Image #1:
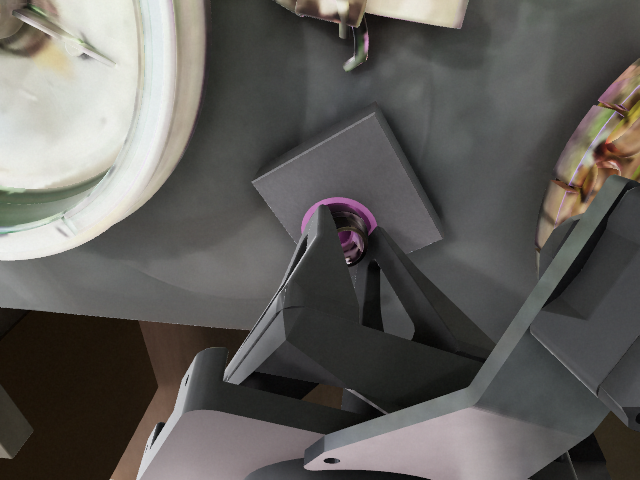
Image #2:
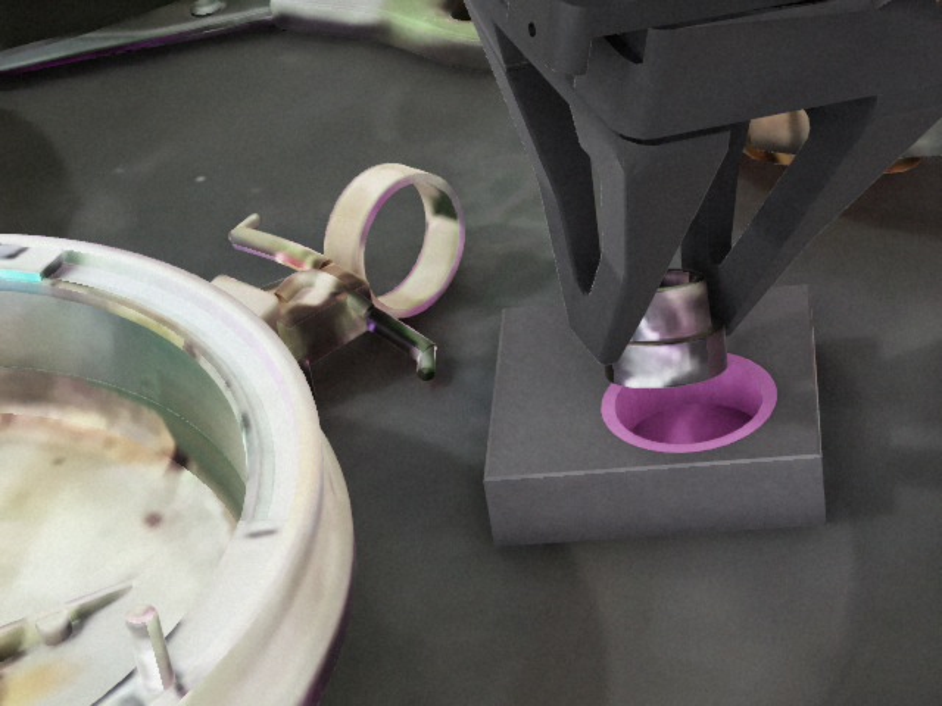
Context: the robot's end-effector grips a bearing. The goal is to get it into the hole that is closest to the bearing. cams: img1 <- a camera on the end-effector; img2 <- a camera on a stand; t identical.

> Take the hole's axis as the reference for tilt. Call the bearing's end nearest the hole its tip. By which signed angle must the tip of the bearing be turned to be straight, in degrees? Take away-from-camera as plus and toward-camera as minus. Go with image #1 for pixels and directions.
-11.9°
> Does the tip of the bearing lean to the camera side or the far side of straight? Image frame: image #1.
It leans to the far side, by 11.9°.
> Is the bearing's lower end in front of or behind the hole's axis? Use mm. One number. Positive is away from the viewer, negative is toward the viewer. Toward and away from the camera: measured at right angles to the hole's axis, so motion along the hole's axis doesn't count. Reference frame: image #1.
-3.9
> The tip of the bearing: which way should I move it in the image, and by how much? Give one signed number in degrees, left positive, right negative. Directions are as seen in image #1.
-15.0°
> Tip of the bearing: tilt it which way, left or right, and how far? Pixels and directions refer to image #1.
15.0° to the right
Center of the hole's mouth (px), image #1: x=339, y=231
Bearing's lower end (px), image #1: x=336, y=231
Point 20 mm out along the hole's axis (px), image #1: x=335, y=256
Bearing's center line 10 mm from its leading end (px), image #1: x=341, y=239
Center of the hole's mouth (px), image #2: x=688, y=400
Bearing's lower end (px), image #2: x=666, y=372
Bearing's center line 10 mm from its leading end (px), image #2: x=662, y=323
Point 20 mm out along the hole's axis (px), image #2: x=679, y=316
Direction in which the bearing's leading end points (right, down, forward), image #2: [0.10, 0.96, 0.25]
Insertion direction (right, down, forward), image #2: [0.14, 0.82, 0.55]
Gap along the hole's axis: 6.2 mm
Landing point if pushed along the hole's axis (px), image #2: x=669, y=397
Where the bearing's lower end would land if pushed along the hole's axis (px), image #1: x=337, y=224
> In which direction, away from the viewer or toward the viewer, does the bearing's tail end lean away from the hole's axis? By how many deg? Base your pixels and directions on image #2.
19.0 degrees away
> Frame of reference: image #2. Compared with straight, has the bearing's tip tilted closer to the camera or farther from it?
Closer to the camera.
